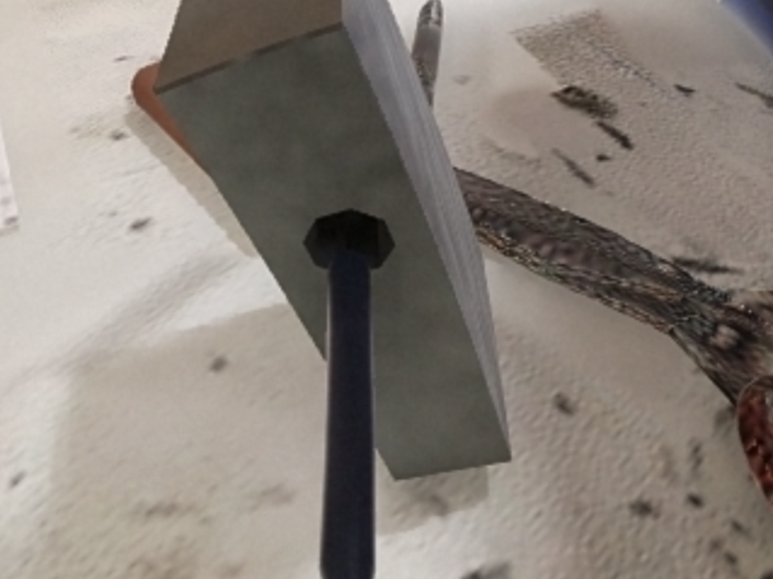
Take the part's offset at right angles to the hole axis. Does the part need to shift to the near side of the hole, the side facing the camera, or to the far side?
near
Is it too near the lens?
No
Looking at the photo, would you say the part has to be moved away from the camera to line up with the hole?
No
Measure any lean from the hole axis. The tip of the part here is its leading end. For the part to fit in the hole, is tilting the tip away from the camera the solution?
No
